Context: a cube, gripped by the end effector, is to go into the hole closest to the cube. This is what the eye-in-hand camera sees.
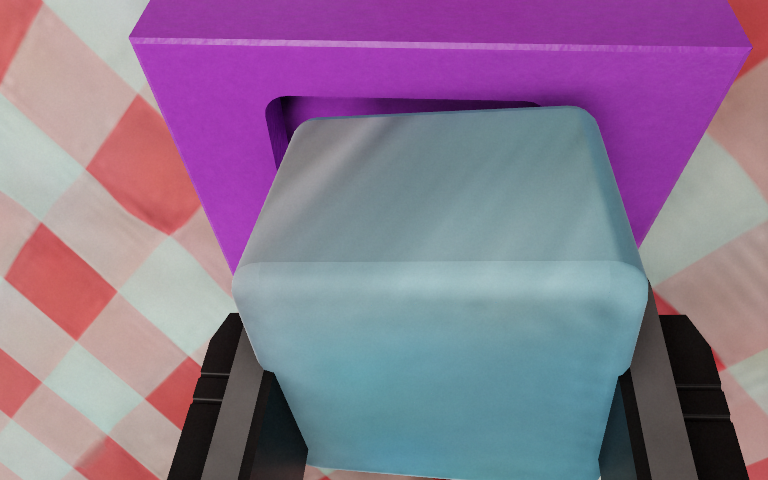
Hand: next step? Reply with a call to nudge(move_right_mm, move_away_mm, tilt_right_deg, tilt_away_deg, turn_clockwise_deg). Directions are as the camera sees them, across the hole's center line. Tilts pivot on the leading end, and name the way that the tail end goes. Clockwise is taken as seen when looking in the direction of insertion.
nudge(-8.5, 5.0, 2, 10, 6)
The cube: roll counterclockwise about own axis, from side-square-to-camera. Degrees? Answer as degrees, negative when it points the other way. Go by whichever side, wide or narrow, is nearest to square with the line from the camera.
5
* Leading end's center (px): (444, 226)
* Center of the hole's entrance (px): (403, 199)
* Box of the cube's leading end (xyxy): [286, 99, 601, 313]
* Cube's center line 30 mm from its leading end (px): (438, 350)
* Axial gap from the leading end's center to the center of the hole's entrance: 10.9 mm
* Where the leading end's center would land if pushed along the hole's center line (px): (444, 185)
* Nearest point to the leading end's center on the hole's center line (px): (401, 240)
